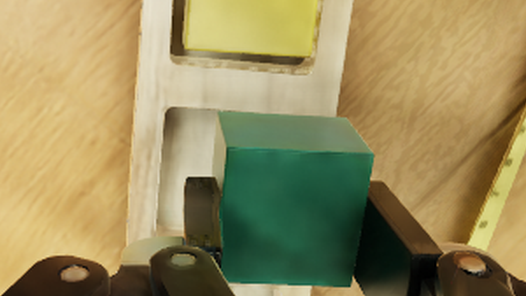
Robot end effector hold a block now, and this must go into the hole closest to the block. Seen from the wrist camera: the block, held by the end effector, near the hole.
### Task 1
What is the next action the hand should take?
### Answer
Tilt the block's back end 6.6° toward the viewer, pivoting on its leading end. Move the block 11.8 mm to the left and 2.4 mm away from the viewer. Then push it straight in.
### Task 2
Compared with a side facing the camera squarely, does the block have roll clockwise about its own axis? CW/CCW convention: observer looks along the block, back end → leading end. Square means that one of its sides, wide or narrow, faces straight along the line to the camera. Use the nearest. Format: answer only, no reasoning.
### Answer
yes
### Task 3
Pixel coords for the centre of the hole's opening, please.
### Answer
[228, 181]
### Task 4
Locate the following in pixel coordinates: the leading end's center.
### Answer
[274, 176]
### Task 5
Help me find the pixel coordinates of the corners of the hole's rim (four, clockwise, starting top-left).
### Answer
[164, 105], [307, 117], [288, 253], [153, 242]
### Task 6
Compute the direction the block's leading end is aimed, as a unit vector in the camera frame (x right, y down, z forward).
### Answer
[-0.03, -0.38, 0.92]
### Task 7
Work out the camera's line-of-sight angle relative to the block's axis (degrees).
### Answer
26.4°
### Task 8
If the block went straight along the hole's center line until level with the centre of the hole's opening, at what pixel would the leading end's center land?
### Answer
[267, 160]
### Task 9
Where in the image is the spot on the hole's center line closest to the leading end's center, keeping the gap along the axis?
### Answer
[232, 199]
